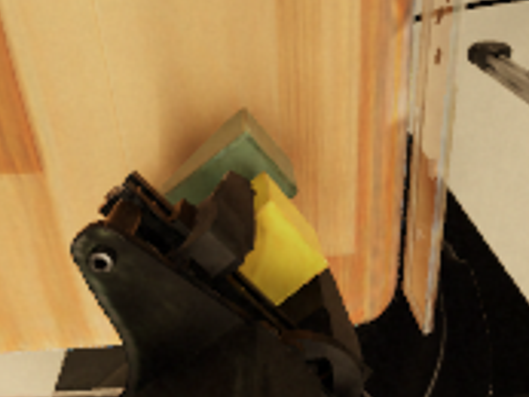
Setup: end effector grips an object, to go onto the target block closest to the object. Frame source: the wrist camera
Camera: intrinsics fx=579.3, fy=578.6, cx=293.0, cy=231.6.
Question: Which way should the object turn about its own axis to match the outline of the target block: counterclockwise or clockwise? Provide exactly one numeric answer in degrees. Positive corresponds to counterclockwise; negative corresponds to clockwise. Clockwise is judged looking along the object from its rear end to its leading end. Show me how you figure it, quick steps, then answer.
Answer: Across its leading end, its midline runs from [225, 251] to [290, 200]
Matched to the target block, that would run from [226, 251] to [289, 200]
So it's rolled about 1° clockwise
=> 1
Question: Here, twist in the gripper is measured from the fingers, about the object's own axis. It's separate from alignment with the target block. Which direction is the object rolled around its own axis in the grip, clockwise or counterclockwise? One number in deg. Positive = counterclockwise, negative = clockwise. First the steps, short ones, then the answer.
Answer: Across its leading end, its midline runs from [225, 251] to [290, 200]
Square in the fingers, that would run from [226, 252] to [289, 199]
So it's rolled about 2° clockwise
=> -2
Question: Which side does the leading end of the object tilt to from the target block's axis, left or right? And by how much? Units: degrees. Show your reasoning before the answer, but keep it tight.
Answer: Leading end at [257, 226]
20 mm back along its center line: [263, 249]
If it were straight, that would be at [259, 257]
The difference has a component of 4.1 px right
At about 3.13 px/mm, that's 4.1 / 3.13 = 1.3 mm
Its rear end leans asin(1.3 / 20) = 4° that way, so its leading end points left
=> 4° left
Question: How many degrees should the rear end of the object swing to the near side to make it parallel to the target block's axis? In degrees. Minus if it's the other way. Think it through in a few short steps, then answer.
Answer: If it were straight, the object would be seen about 30° from end-on
It's seen about 23° from end-on
Its rear end leans 30 - 23 = 7° to the near side, so its leading end points to the far side
=> -7
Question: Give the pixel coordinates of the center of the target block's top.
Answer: [205, 215]
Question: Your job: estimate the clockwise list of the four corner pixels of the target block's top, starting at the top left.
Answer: [111, 237], [245, 131], [300, 193], [170, 288]
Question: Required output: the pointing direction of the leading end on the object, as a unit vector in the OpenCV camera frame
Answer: [-0.15, -0.39, 0.91]
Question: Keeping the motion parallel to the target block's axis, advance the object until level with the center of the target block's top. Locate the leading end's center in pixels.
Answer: [257, 221]
